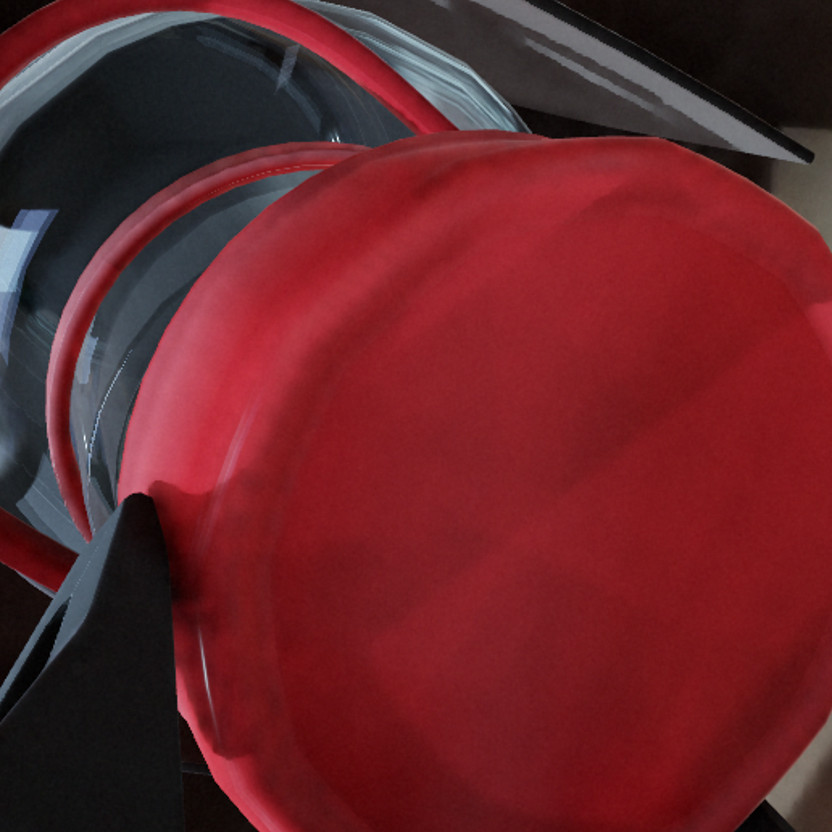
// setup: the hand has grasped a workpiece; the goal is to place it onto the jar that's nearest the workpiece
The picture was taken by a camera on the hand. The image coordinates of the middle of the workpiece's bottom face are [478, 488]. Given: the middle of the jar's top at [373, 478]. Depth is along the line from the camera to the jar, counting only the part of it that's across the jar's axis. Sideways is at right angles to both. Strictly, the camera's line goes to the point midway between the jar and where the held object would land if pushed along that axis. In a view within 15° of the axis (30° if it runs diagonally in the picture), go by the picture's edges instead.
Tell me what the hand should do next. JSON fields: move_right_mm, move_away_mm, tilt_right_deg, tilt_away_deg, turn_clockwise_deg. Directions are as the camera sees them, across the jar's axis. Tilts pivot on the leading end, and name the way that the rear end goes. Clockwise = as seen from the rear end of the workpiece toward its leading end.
{"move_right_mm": -12.8, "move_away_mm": 3.1, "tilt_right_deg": -9, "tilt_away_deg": 5, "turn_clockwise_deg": 0}
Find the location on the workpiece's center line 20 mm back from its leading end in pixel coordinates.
[542, 525]
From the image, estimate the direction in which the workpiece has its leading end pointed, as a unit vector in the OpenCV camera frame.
[-0.44, -0.19, 0.88]
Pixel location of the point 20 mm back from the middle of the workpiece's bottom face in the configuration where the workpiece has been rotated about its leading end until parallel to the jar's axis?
[532, 548]
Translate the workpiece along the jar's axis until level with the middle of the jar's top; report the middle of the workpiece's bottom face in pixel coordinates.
[419, 422]
